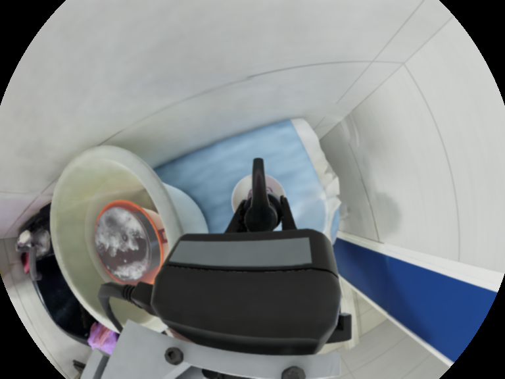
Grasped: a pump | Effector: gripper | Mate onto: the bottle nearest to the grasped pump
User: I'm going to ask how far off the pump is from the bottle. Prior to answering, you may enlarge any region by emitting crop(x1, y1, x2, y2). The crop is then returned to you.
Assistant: crop(220, 160, 320, 260)
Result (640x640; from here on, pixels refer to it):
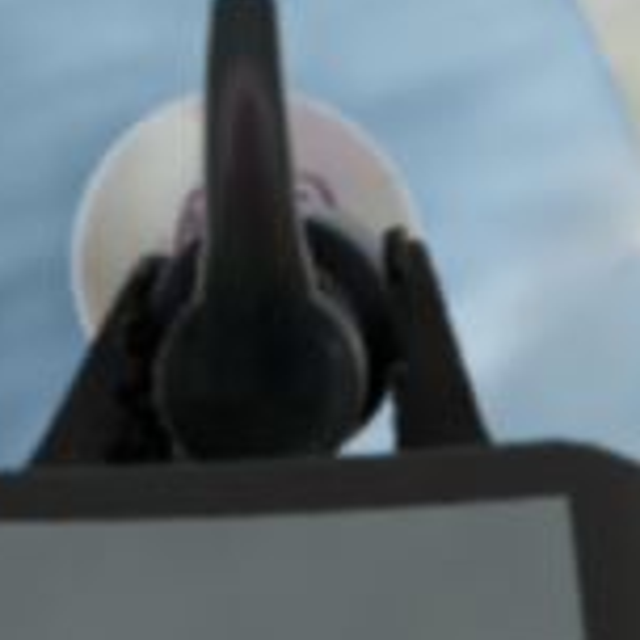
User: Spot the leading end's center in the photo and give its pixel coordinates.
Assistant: (291, 318)
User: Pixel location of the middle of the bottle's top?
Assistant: (263, 250)
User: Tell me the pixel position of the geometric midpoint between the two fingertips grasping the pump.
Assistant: (285, 269)
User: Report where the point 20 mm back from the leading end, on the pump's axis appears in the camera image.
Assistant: (268, 345)
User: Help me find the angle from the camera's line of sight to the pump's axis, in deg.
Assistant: 12
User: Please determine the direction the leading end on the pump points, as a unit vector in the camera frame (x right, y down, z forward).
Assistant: [0.20, -0.04, 0.98]
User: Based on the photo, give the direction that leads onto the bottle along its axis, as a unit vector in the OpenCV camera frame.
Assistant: [-0.01, 0.06, 1.00]
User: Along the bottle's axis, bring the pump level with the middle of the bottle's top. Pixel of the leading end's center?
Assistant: (287, 315)
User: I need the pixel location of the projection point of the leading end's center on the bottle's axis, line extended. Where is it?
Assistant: (266, 250)
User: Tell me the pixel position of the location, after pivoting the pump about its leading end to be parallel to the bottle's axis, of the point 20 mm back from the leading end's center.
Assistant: (306, 326)
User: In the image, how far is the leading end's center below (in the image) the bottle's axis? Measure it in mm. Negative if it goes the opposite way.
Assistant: 8.8
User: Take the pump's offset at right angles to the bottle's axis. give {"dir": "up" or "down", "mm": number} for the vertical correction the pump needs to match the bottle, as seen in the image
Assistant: {"dir": "up", "mm": 8.8}
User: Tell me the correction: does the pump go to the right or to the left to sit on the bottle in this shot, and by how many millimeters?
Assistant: To the left, 3.3 millimeters
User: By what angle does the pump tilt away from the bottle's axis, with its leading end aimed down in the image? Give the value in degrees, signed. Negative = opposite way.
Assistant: -6
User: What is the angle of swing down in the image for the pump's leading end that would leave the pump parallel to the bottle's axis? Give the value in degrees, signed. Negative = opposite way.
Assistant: 6
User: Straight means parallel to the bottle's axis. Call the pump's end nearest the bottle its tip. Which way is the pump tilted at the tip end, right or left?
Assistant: Right
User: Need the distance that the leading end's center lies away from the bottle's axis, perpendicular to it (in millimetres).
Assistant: 9.4
